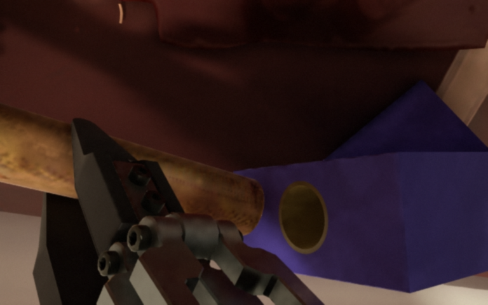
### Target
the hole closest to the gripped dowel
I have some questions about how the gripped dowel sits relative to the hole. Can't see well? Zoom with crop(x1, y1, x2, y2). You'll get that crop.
crop(160, 90, 370, 300)
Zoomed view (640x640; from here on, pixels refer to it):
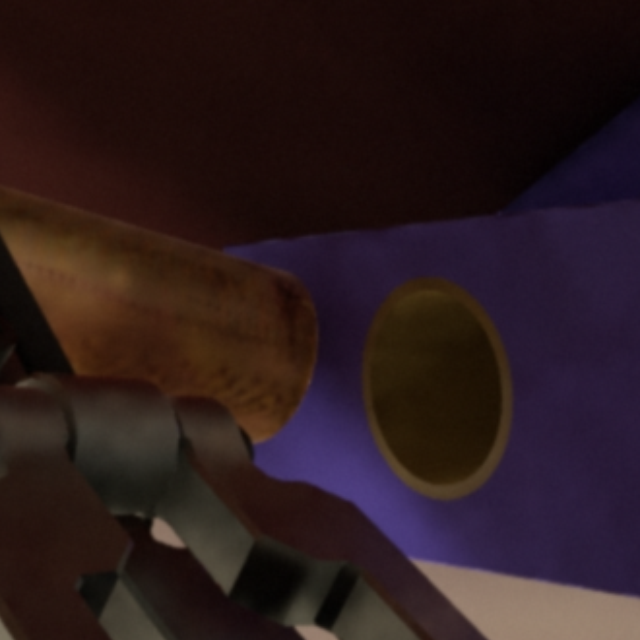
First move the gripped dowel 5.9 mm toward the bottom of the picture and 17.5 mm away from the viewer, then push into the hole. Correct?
Not yet. That move goes the wrong way. Swing the gripped dowel's tail end 16° toward the bottom of the picture, pivoting on its leading end. Shift the gripped dowel 5.9 mm toward the bottom of the picture and 17.5 mm toward the viewer. Then guide it straight in.
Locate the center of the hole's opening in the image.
[432, 387]
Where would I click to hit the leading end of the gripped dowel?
[269, 357]
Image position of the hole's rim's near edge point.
[501, 382]
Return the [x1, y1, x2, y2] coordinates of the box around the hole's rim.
[369, 290, 502, 485]
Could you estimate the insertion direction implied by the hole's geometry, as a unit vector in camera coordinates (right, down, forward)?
[0.82, 0.00, 0.58]
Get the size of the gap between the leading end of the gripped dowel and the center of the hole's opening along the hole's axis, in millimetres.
12.7 mm
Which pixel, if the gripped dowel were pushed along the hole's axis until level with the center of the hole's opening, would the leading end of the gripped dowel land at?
[343, 351]
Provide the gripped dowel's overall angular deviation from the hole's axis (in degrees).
16°
